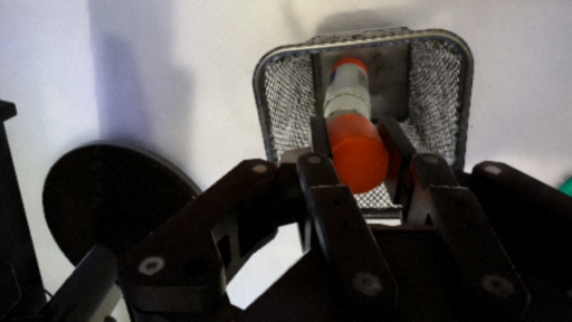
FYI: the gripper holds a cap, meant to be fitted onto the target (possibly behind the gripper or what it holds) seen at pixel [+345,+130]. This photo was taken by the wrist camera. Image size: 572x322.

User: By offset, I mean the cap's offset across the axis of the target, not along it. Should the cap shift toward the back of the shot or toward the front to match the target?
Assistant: Toward the back
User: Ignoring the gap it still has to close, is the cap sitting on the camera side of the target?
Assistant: Yes
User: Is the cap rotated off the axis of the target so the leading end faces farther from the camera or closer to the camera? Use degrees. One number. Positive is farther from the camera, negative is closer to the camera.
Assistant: 2
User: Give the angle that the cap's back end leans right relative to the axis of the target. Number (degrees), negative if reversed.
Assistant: 9
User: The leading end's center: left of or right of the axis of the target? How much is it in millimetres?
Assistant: 1.6 mm right
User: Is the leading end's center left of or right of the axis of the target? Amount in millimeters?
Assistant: 1.6 mm right
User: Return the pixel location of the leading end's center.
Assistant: (348, 141)
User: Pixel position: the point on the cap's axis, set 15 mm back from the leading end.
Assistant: (353, 156)
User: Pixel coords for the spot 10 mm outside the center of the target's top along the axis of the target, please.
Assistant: (345, 138)
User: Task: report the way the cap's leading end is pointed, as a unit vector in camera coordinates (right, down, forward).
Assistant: [0.01, -0.46, 0.89]
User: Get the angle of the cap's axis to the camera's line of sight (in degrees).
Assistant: 26
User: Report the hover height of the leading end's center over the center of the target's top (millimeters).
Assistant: 18.6
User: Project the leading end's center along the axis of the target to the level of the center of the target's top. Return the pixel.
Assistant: (348, 125)
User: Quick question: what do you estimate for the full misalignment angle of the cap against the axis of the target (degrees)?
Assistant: 9
